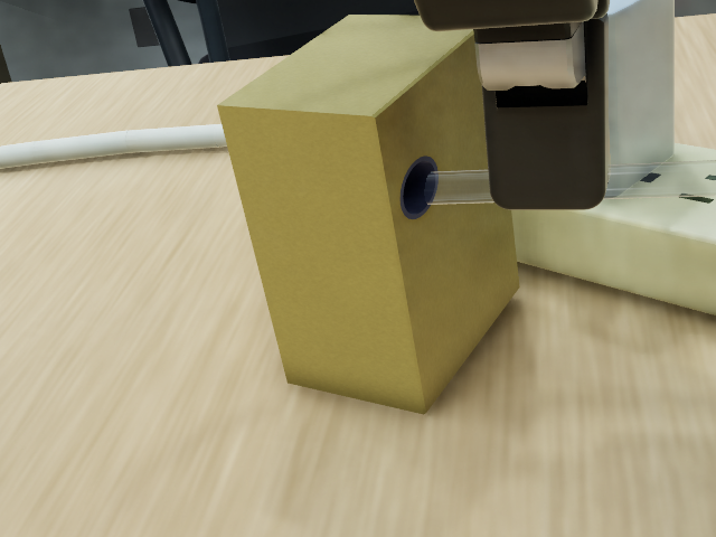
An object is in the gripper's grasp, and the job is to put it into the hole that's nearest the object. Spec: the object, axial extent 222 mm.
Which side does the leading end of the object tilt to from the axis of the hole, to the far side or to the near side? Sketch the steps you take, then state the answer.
If it were straight, the object would be seen about 63° from end-on
It's seen about 74° from end-on
Its rear end leans 74 - 63 = 11° to the far side, so its leading end points to the near side
So: near side
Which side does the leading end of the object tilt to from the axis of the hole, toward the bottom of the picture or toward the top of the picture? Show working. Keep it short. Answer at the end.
Leading end at [430, 188]
50 mm back along its center line: [683, 179]
If it were straight, that would be at [673, 214]
The difference has a component of 36.8 px toward the top of the picture
At about 5.39 px/mm, that's 36.8 / 5.39 = 6.8 mm
Its rear end leans asin(6.8 / 50) = 8° that way, so its leading end points toward the bottom of the picture
So: down
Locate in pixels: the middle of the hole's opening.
[419, 187]
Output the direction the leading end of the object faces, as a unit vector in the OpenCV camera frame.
[-0.94, 0.01, 0.34]
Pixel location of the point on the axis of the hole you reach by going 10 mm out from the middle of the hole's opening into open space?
[463, 192]
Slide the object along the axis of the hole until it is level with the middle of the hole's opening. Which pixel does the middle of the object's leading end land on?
[420, 187]
